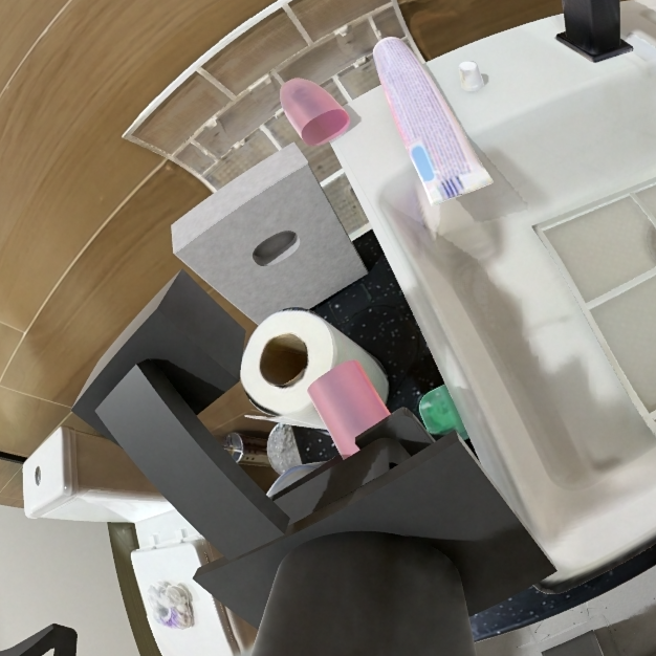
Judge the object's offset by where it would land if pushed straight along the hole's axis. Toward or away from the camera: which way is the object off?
Toward the camera
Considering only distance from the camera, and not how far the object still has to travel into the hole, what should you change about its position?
Move it farther from the camera
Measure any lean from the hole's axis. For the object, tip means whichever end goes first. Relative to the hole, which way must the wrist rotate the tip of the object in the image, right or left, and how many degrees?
Right, 3.7 degrees
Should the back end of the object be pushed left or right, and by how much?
Left, 3.7°
